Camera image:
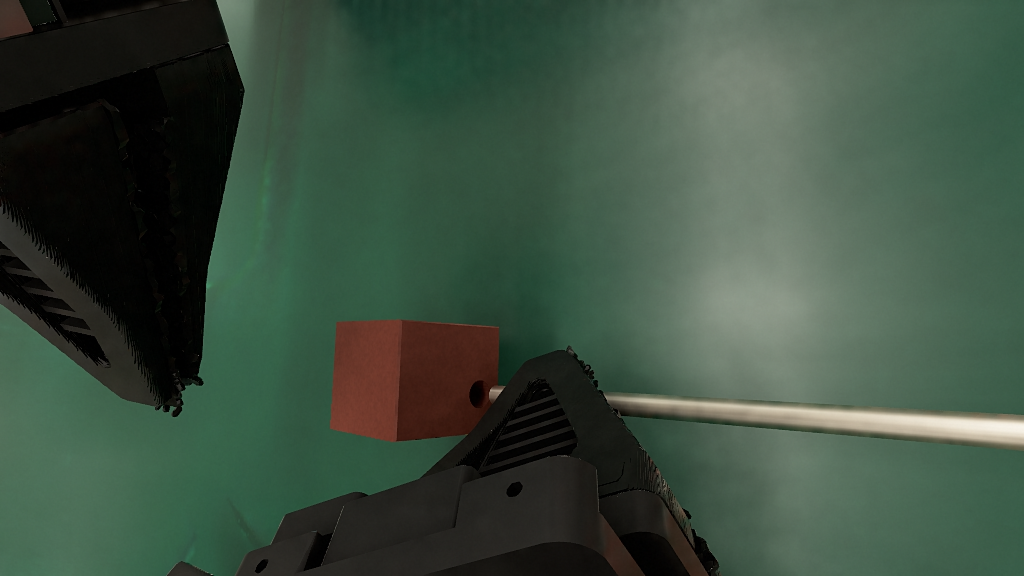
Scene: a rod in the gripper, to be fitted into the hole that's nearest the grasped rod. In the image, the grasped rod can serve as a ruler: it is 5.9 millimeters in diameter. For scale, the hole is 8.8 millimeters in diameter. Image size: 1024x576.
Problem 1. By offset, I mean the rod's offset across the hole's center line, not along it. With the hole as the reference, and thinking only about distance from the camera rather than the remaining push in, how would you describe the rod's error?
Further from the camera than the target

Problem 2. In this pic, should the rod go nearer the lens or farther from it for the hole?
Nearer

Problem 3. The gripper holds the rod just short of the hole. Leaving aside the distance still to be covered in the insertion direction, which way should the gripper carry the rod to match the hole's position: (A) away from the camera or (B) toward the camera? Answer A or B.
B
